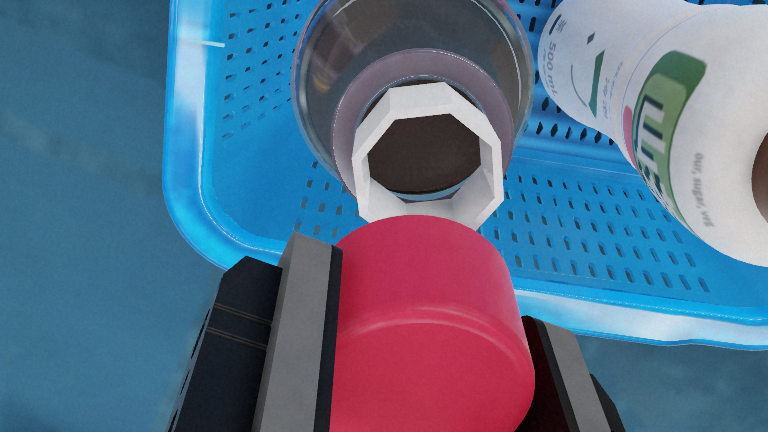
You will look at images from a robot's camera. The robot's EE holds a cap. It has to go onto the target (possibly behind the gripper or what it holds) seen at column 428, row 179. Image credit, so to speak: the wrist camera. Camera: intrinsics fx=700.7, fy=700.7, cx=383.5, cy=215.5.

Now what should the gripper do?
Tilt the cap's rear end 11.5° toward the camera, pivoting on its leading end. Shift the cap 4.6 mm right and 14.9 mm toward the camera. Then push it straight on.
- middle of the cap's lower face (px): (411, 298)
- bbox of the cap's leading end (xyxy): [312, 214, 511, 370]
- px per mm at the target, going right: 6.4
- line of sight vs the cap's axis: 39.7°
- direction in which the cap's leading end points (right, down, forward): [-0.01, -0.54, 0.84]
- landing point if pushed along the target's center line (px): (409, 268)
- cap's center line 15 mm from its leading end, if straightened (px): (415, 352)
